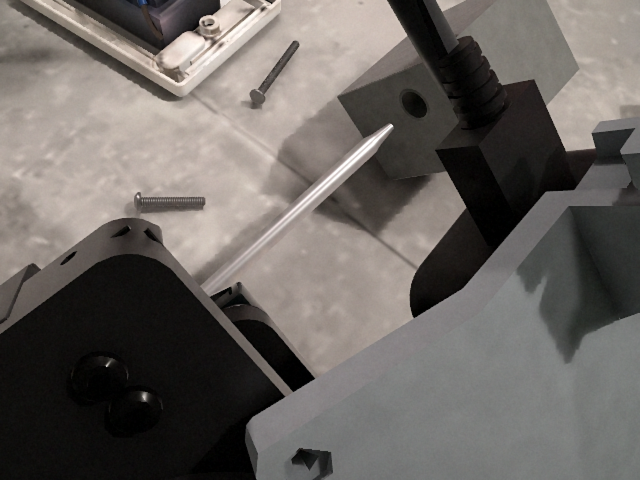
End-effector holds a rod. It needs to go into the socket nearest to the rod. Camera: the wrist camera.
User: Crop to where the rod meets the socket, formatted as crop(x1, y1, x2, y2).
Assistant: crop(320, 60, 450, 190)
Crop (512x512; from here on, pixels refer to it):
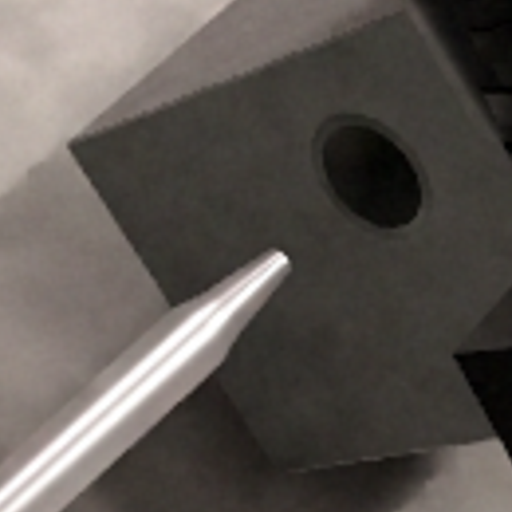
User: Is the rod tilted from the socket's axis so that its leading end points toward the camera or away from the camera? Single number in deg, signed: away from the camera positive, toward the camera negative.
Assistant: -8.3
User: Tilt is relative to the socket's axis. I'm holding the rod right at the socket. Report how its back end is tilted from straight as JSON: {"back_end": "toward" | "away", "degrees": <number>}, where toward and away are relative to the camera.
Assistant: {"back_end": "away", "degrees": 8.3}
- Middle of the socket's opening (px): (371, 177)
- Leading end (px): (279, 260)
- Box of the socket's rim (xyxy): [322, 125, 421, 227]
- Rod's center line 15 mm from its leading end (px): (150, 377)
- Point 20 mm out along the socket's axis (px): (222, 317)
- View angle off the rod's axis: 62.1 degrees
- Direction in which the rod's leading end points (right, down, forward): [0.70, -0.66, 0.27]
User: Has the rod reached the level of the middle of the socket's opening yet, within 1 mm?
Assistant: No
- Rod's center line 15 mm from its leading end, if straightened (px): (162, 371)
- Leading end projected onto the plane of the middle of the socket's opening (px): (370, 174)
